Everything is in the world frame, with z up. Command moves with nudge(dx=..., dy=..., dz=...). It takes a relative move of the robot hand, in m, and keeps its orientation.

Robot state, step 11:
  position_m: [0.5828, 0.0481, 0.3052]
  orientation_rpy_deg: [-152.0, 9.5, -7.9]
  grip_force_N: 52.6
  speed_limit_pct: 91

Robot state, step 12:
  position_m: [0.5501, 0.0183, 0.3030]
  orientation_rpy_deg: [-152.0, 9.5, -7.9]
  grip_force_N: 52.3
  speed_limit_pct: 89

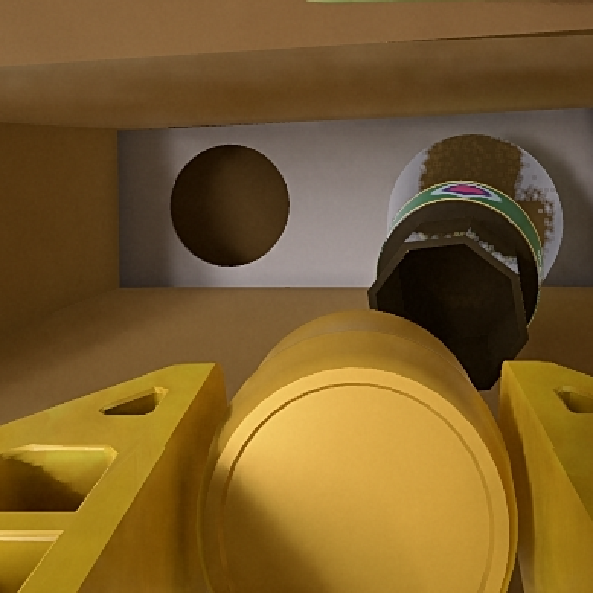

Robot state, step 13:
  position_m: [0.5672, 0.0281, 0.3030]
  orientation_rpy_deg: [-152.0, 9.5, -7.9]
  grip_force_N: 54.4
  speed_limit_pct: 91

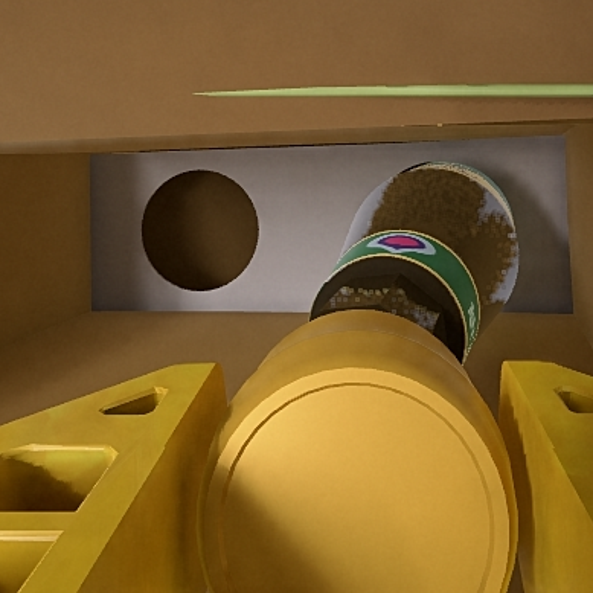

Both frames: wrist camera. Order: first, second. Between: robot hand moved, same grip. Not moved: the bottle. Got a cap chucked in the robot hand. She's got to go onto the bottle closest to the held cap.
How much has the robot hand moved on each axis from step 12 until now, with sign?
[0.0171, 0.0098, 0.0000]

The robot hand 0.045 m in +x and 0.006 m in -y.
nudge(dx=0.0450, dy=-0.0060, dz=0.0000)
